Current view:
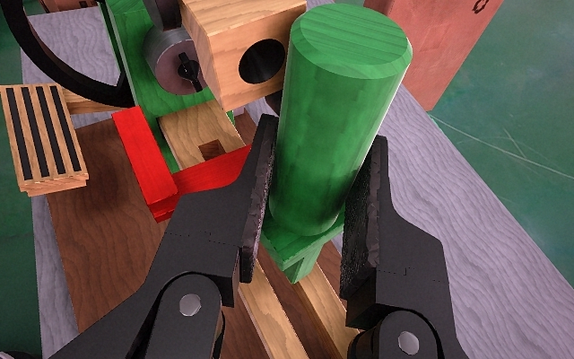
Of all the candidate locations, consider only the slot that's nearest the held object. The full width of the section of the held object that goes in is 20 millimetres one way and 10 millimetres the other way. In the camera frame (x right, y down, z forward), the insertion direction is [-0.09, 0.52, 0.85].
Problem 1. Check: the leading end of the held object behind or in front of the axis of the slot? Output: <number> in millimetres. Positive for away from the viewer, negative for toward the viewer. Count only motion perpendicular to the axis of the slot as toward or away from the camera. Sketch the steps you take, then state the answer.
Bottom at (287, 259), slot at (277, 270)
Gap along the axis ≈ 3.3 mm
Pushed straight in, it lands at (287, 261)
Its miss has a component of 11.3 px away from the viewer
Scale that way ≈ 2.32 px/mm
Offset = 11.3 / 2.32 = 4.9 mm
So: 4.9
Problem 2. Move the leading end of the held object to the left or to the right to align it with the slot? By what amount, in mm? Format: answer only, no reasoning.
Left, 2.8 mm
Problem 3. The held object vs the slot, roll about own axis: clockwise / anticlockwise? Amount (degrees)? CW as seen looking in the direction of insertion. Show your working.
Across its bottom, its midline runs from (274, 240) to (302, 278)
Matched to the slot, that would run from (276, 239) to (299, 280)
So it's rolled about 6° anticlockwise
So: Anticlockwise, 6°
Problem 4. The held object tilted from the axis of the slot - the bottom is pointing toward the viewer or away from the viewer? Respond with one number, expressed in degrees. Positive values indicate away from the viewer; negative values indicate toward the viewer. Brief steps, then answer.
If it were straight, the held object would be seen about 19° from end-on
It's seen about 23° from end-on
Its tail end leans 23 - 19 = 4° away from the viewer, so its bottom points toward the viewer
So: -4
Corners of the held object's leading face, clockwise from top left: (264, 246), (283, 235), (311, 272), (292, 285)
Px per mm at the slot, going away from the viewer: 2.4
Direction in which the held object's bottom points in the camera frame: [-0.11, 0.58, 0.81]
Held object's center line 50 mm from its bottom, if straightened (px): (303, 204)
